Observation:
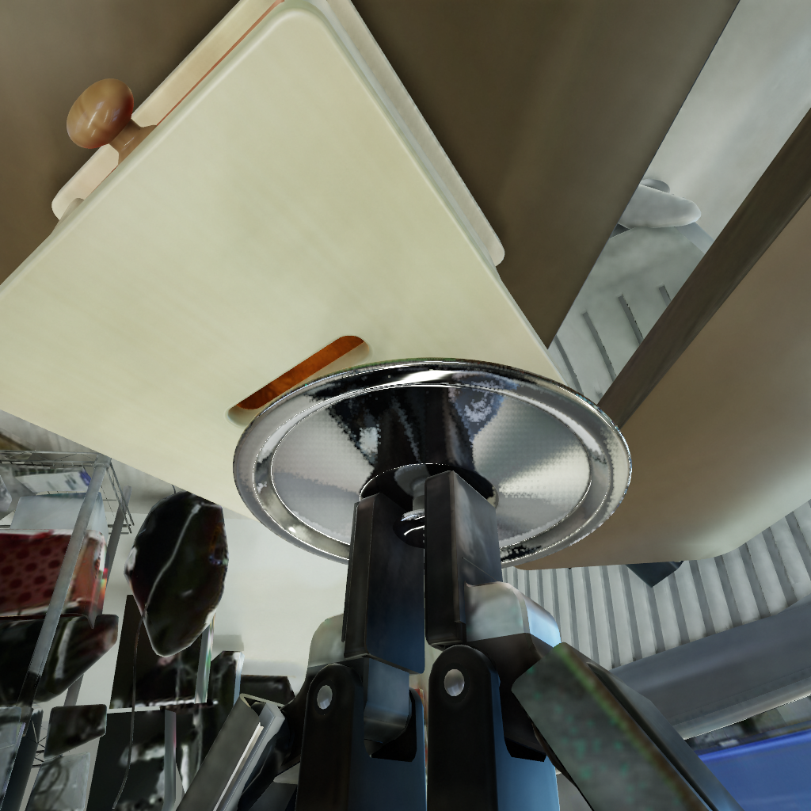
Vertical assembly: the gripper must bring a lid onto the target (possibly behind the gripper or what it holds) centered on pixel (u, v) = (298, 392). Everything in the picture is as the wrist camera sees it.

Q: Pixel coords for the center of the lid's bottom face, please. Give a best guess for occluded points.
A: [415, 487]

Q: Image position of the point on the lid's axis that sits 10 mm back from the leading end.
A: [414, 522]

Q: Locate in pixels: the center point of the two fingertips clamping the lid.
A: [424, 502]

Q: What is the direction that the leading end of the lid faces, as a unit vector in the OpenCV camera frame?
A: [0.02, -0.76, 0.65]

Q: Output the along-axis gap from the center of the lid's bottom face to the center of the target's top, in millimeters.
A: 48.0 mm

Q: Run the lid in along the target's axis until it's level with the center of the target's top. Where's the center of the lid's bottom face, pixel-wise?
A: [393, 360]

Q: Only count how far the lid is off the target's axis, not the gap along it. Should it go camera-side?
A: No.

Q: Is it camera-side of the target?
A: Yes.

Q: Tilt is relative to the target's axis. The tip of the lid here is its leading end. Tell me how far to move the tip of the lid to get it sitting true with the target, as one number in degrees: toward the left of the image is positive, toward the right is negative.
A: 9°
